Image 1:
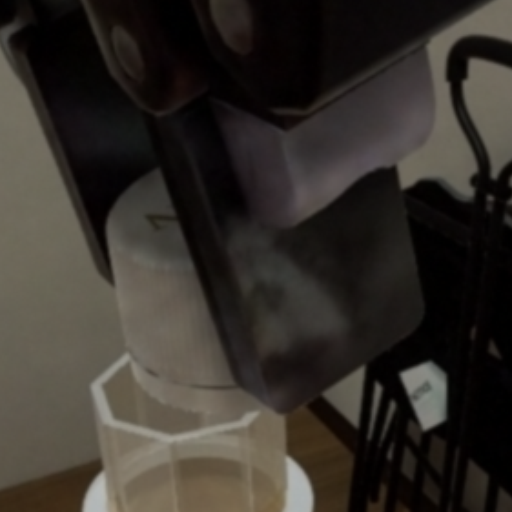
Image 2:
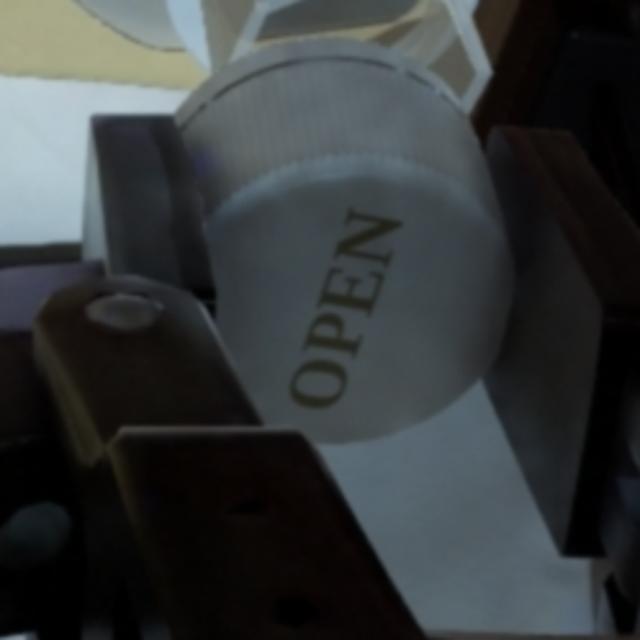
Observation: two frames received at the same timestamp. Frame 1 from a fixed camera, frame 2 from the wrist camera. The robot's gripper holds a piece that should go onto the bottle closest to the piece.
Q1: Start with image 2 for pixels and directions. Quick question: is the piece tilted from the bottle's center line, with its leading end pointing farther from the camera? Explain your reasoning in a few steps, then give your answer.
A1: Leading end at [312, 185]
20 mm back along its center line: [343, 303]
If it were straight, that would be at [343, 325]
The difference has a component of 20.7 px closer to the camera
At about 8.78 px/mm, that's 20.7 / 8.78 = 2.4 mm
Its rear end leans asin(2.4 / 20) = 7° that way, so its leading end points farther from the camera
Final answer: yes
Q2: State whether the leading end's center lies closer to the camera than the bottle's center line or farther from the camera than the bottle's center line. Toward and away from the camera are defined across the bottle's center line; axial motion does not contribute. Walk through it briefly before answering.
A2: Image 2: leading end at [312, 185], bottle at [354, 81]
Image 1: leading end at [248, 339], bottle at [183, 385]
Let g be the gap along the axis, d the offset away from image 2's camera, and s the offset to the right in image 2
s ≈ -6.0 mm
In image 2 it looks 8.4 mm out along the axis: 0.58 g + 0.82 d + 0.02 s = 8.4
In image 1 it looks 5.0 mm out along the axis: 0.85 g + 0.39 d + 0.37 s = 5.0
Solving: g = 5.5 mm, d = 6.5 mm
Final answer: farther
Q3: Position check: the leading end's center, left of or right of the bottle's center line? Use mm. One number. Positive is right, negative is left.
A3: -6.0
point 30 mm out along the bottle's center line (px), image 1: [161, 171]
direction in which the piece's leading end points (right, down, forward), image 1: [0.23, 0.78, 0.57]
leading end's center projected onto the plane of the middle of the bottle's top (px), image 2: [305, 151]
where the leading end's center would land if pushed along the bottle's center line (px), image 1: [250, 375]
